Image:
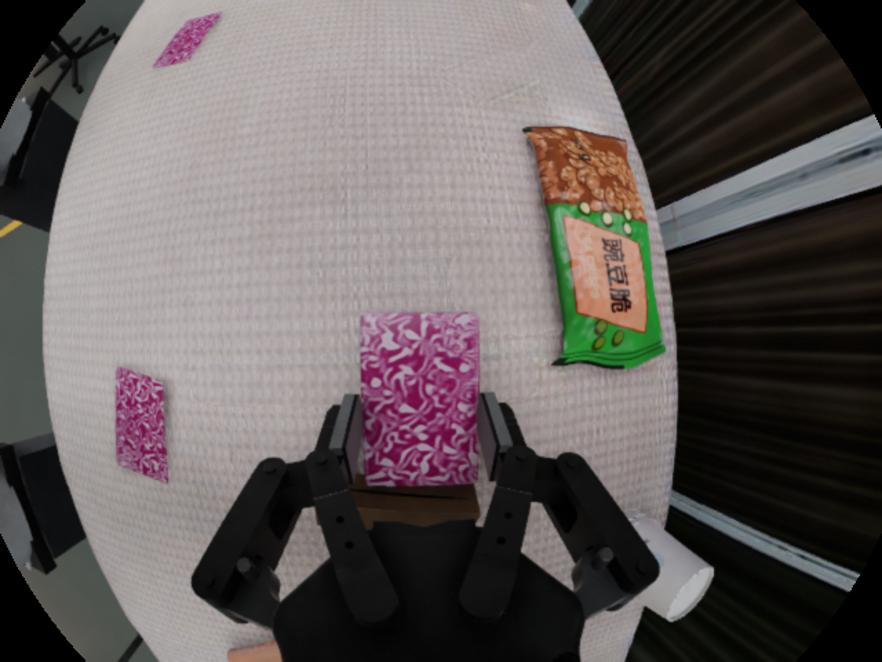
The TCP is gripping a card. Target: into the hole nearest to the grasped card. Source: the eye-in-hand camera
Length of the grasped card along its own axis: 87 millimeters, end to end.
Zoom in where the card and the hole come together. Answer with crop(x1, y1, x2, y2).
crop(270, 320, 540, 590)
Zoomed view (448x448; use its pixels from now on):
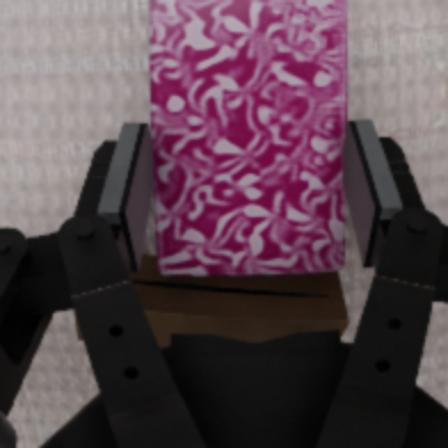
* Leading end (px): (251, 275)
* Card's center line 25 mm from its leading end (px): (250, 199)
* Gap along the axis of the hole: 10.0 mm
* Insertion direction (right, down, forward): [-0.20, 0.88, 0.42]

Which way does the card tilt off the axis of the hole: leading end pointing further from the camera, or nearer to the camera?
Nearer

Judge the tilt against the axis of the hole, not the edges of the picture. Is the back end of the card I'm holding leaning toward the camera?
No.
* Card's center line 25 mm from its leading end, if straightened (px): (266, 222)

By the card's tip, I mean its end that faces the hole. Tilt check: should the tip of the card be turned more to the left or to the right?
left

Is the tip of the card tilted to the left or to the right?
The tip is tilted to the right.
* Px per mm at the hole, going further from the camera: 2.5
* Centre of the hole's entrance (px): (219, 289)
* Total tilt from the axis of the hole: 29°
